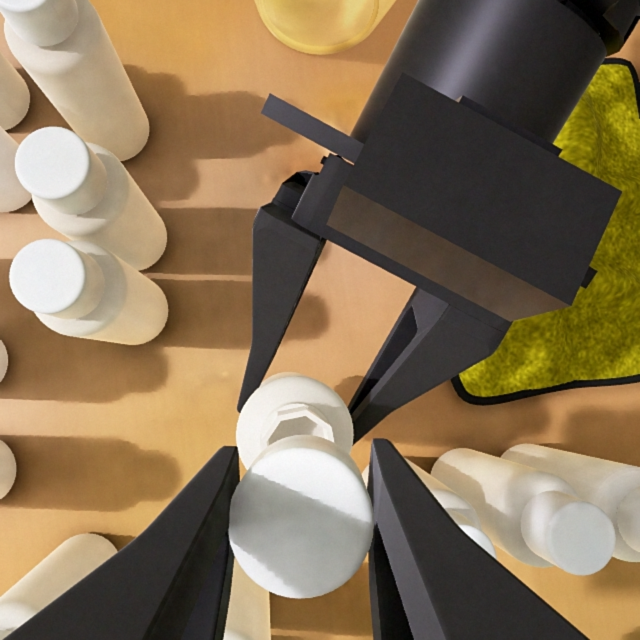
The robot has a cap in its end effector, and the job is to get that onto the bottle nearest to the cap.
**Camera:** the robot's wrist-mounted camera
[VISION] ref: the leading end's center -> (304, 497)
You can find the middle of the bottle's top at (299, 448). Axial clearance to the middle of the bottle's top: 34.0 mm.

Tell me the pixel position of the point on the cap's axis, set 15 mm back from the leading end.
(301, 513)

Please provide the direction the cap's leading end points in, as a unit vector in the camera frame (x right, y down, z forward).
[0.00, 0.10, 1.00]

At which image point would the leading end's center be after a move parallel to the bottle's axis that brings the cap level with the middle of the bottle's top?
(296, 468)

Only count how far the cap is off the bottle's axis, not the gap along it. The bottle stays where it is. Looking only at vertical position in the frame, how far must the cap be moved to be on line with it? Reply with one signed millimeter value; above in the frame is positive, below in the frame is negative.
+5.2 mm

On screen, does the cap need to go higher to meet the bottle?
Yes
